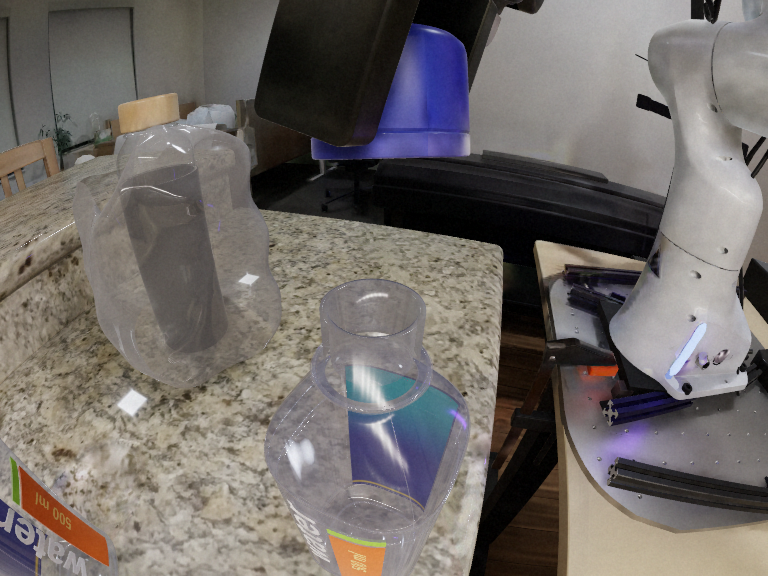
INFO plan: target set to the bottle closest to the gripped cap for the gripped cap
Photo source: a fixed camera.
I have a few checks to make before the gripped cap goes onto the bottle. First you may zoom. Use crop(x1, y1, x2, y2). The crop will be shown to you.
crop(140, 50, 520, 430)
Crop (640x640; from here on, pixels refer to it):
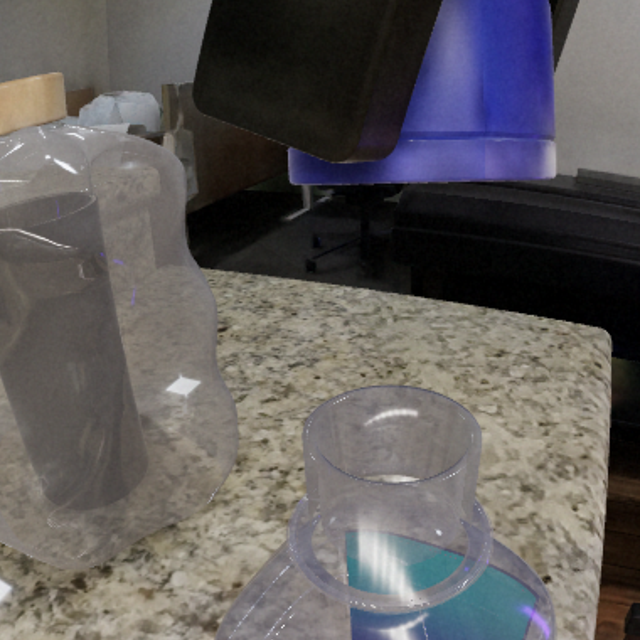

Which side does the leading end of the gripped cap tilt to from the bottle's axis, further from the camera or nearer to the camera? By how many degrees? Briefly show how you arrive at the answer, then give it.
If it were straight, the gripped cap would be seen about 78° from end-on
It's seen about 88° from end-on
Its top leans 88 - 78 = 10° further from the camera, so its leading end points nearer to the camera
Answer: 10 degrees nearer

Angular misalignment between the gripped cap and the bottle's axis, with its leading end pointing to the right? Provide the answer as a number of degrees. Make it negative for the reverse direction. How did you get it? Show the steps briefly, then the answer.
Leading end at (422, 176)
10 mm back along its center line: (420, 93)
If it were straight, that would be at (426, 92)
The difference has a component of 5.7 px to the left
At about 8.84 px/mm, that's 5.7 / 8.84 = 0.6 mm
Its top leans asin(0.6 / 10) = 3° that way, so its leading end points to the right
Answer: 3

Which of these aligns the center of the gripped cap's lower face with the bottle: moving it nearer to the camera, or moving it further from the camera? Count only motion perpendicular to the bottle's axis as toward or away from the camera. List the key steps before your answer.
Leading end at (422, 176), bottle at (392, 431)
Gap along the axis ≈ 35.0 mm
Pushed straight on, it lands at (411, 424)
Its miss has a component of 7.8 px further from the camera
Scale that way ≈ 4.11 px/mm
Offset = 7.8 / 4.11 = 1.9 mm
Answer: Nearer
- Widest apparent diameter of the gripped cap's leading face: 266 px
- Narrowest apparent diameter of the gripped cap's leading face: 10 px
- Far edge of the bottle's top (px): (394, 384)
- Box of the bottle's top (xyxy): [301, 384, 482, 491]
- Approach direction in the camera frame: [-0.04, 0.84, 0.54]
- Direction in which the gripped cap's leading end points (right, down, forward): [0.03, 0.92, 0.39]
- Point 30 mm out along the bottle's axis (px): (397, 220)
